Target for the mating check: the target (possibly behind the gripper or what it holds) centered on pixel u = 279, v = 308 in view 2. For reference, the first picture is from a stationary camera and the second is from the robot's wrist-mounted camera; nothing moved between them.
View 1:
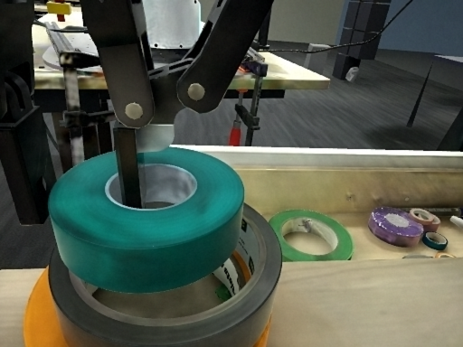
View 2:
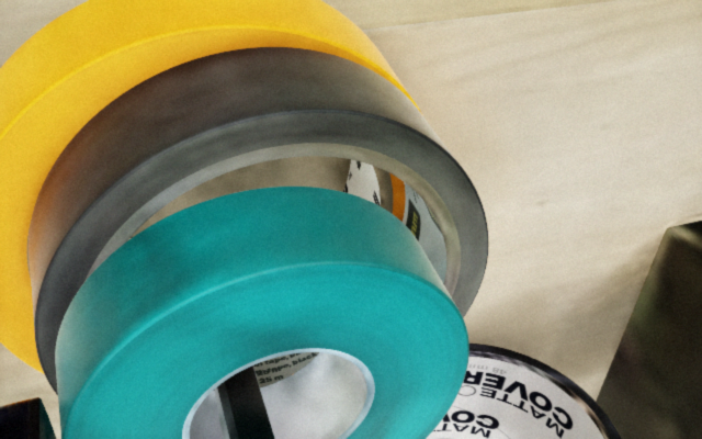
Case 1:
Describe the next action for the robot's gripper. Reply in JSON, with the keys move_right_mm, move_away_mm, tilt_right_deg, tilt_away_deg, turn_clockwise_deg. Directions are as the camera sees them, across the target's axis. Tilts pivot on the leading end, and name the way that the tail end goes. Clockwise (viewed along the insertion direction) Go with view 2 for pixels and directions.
{"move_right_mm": 6.4, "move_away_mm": 4.0, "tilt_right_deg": 1, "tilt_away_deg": 0, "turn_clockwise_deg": 0}
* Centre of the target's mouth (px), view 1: (171, 241)
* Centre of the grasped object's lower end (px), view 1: (154, 224)
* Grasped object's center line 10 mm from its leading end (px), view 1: (153, 204)
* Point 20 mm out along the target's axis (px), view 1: (171, 203)
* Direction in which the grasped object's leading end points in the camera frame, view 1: [-0.07, 0.87, 0.49]
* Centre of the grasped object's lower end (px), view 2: (254, 335)
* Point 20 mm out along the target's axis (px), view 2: (308, 382)
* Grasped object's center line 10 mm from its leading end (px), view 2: (267, 374)
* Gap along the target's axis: 7.8 mm
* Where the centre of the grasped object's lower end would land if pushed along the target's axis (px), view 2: (245, 306)
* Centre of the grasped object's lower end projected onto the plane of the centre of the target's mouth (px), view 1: (155, 238)
